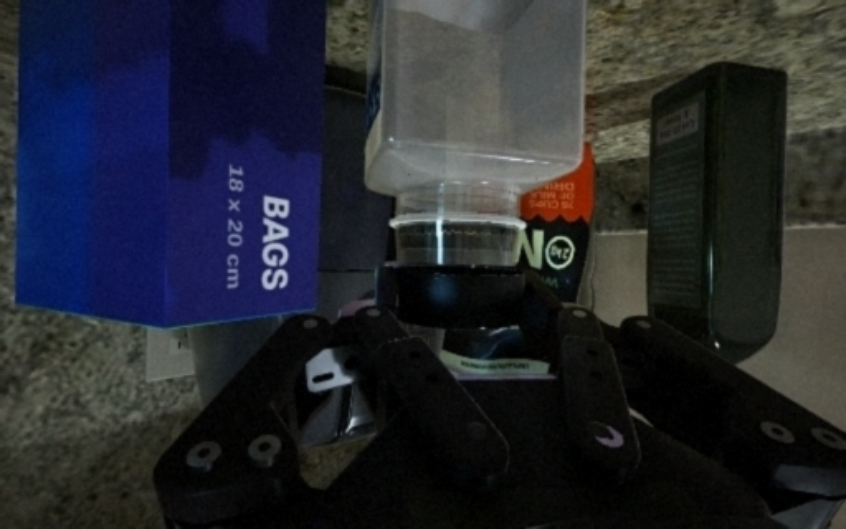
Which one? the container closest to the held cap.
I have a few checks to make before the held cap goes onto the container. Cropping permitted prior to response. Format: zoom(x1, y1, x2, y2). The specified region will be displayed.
zoom(360, 180, 580, 400)
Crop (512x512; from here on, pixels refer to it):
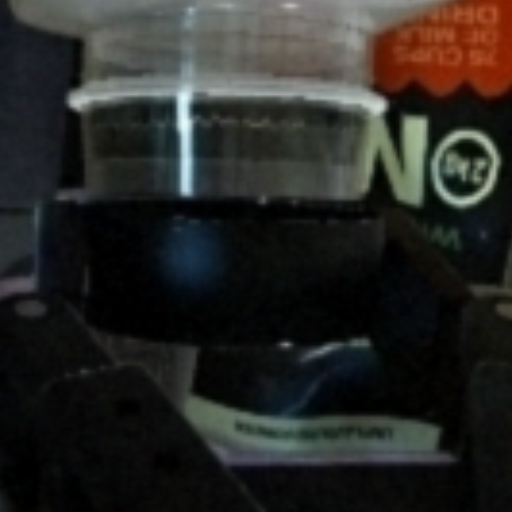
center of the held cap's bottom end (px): (225, 209)
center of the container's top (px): (222, 196)
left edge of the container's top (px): (85, 193)
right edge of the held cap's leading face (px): (382, 215)
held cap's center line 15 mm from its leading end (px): (222, 293)
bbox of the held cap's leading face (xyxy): [72, 199, 382, 223]
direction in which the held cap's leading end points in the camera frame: [0.03, -1.00, -0.05]
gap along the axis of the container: 0.23 cm
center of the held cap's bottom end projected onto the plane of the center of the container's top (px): (226, 196)
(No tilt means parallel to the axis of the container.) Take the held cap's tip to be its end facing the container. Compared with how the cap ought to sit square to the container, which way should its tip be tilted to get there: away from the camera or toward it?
Away from the camera
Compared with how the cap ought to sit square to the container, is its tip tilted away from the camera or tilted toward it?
Toward it
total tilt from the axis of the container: 3°
